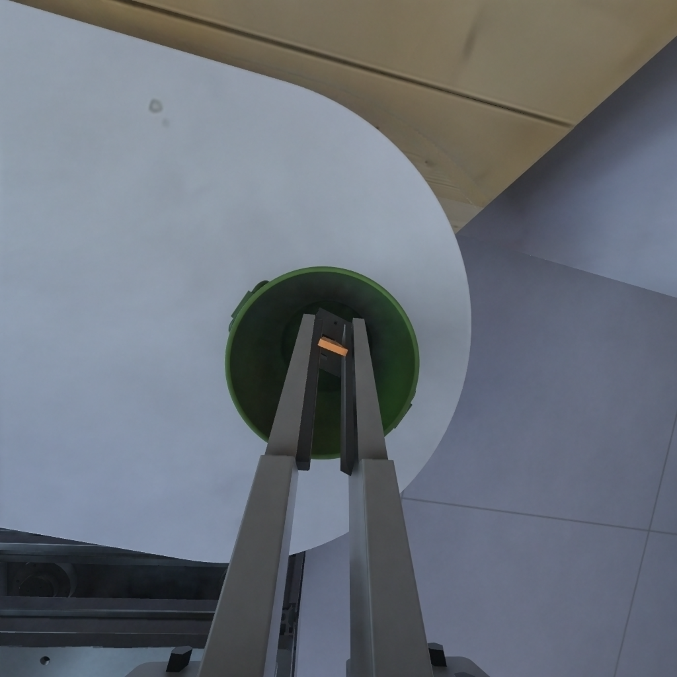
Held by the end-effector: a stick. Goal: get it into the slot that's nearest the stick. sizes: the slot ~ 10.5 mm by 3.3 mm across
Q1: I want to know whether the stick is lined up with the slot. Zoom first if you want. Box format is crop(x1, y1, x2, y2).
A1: crop(280, 280, 380, 380)
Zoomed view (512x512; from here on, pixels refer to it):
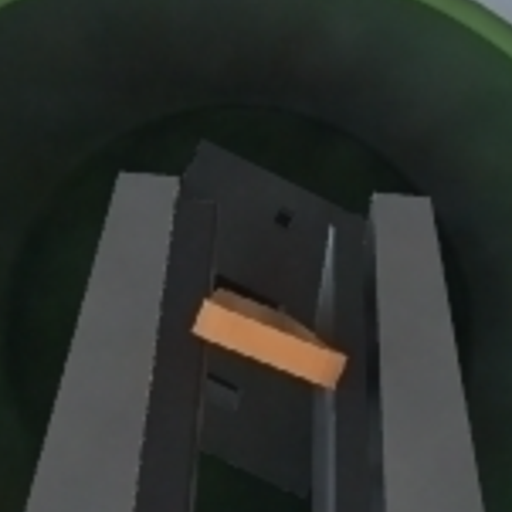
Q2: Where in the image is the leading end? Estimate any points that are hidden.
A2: [250, 308]
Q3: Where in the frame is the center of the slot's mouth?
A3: [244, 301]
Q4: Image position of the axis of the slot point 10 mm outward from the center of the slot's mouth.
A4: [243, 305]
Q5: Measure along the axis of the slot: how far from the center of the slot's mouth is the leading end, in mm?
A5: Hard to tell when looking along the axis: probably 0 to 5 mm. A look from the side would settle it.
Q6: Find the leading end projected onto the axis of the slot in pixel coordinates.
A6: [244, 302]
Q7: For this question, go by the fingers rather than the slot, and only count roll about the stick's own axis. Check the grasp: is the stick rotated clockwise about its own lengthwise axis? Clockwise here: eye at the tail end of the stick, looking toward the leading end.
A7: yes
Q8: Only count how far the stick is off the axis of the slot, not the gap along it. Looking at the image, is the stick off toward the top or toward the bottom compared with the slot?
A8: It's off toward the bottom of the image.
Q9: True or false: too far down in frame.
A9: True
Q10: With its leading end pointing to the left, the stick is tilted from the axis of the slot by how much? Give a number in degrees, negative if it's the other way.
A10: 1
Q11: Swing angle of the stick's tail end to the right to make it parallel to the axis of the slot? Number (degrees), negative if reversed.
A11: -1
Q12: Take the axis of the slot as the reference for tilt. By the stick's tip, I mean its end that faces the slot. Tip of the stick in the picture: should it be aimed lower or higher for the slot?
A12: higher
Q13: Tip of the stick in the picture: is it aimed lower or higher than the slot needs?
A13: lower
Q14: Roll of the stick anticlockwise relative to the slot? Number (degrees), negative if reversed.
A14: 4
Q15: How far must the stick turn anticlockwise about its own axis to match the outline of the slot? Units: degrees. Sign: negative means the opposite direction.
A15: -4
